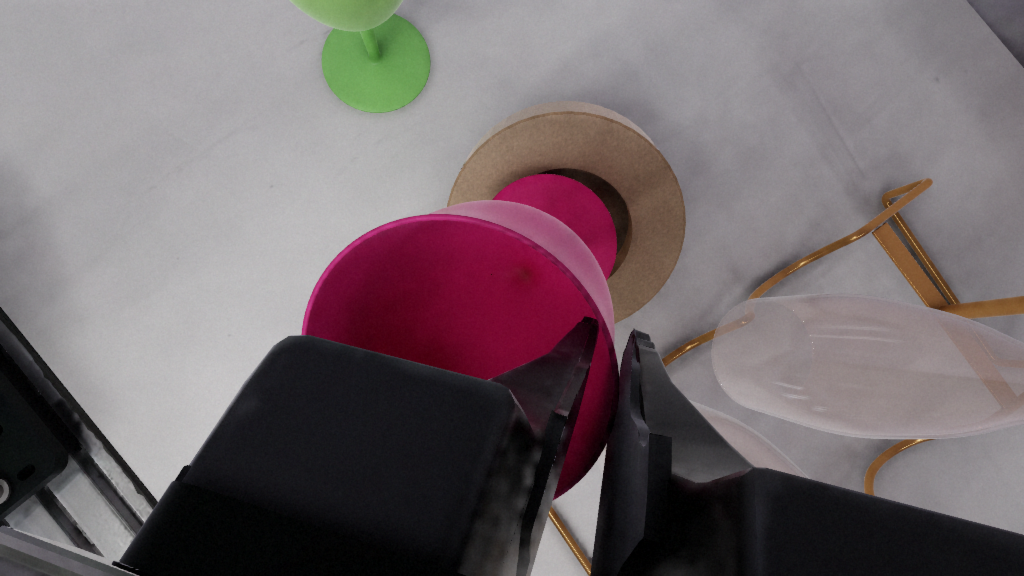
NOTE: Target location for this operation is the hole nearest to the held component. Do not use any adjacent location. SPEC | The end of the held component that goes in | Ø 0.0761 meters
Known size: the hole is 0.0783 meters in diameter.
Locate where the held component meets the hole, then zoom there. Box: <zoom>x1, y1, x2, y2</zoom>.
<zoom>320, 56, 840, 576</zoom>
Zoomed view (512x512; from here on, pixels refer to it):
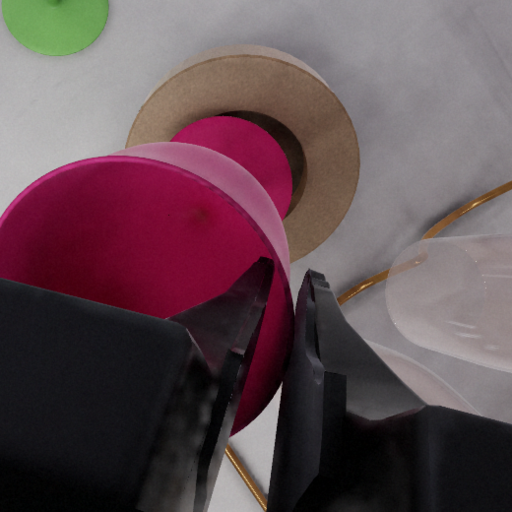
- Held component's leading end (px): x=222, y=185
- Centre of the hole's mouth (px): x=239, y=176
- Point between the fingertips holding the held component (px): x=294, y=266
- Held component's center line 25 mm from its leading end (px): x=215, y=195
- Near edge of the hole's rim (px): x=238, y=110
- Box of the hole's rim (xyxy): [173, 110, 307, 234]
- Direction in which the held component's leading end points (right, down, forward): [0.21, -0.28, 0.94]
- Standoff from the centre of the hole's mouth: 18 mm
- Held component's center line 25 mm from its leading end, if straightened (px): x=222, y=205
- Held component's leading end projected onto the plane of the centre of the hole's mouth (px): x=222, y=173

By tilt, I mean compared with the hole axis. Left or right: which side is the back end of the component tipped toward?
Left

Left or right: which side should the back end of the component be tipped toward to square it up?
Right

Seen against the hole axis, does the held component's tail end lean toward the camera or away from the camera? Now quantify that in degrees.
12° toward

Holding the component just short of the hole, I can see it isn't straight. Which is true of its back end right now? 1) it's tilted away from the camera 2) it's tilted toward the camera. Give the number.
2

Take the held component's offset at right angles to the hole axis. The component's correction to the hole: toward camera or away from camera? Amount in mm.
Away from camera, 2 mm.
